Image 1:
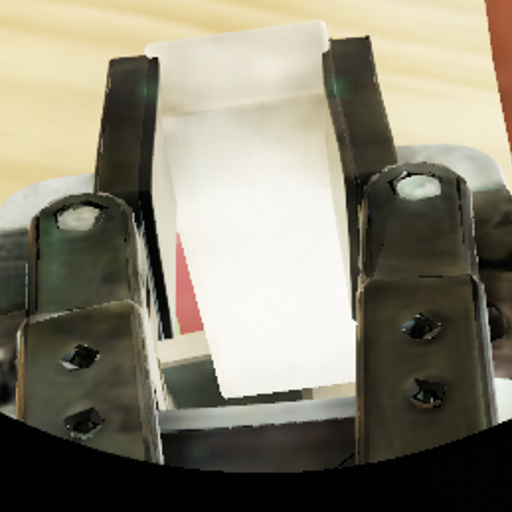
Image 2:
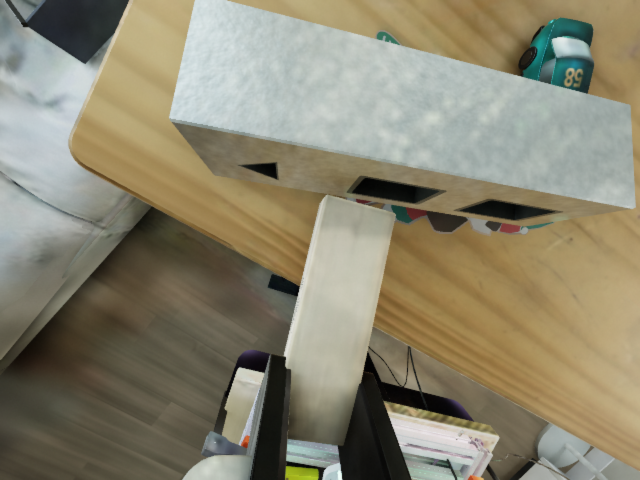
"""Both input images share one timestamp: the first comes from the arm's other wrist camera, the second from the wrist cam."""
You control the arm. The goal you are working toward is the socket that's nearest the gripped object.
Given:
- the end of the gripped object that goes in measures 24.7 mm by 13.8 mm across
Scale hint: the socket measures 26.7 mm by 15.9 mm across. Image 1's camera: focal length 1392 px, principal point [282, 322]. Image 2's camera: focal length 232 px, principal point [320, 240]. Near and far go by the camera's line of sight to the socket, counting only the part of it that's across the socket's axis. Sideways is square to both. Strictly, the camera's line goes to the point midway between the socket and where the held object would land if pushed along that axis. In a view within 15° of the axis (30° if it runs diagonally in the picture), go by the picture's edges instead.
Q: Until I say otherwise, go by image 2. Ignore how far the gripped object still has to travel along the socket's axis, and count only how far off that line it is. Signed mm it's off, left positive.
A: 12.3 mm
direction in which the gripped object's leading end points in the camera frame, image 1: [0.09, 0.54, 0.84]
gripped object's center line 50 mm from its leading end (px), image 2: [324, 349]
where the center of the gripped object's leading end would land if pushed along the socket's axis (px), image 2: [358, 186]

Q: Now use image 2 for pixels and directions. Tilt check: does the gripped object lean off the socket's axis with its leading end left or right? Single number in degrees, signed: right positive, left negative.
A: 7
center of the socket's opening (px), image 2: [392, 191]
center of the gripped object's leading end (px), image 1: [288, 357]
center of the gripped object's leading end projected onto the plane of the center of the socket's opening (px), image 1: [296, 376]
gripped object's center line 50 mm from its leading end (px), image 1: [258, 183]

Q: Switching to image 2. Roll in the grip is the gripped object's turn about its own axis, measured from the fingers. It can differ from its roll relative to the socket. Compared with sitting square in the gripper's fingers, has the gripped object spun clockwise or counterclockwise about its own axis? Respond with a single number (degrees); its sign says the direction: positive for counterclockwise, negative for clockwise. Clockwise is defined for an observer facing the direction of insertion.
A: 2
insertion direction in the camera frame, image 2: [0.12, -0.98, 0.13]
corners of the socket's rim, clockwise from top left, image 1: [154, 370], [294, 341], [305, 418], [161, 446]
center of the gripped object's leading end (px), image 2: [356, 207]
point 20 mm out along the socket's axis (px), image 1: [202, 343]
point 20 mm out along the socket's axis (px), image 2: [388, 246]

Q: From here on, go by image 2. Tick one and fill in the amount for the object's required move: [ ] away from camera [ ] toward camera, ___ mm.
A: Away from camera, 3.7 mm

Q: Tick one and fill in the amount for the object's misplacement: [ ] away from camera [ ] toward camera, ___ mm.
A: Toward camera, 3.7 mm
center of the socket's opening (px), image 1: [228, 393]

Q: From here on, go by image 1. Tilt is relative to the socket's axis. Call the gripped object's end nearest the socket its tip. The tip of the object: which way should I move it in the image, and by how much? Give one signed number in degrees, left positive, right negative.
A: -6°

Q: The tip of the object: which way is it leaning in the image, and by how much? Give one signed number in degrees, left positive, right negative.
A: 6°

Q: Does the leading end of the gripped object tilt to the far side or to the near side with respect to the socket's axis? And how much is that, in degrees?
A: near side, 1°
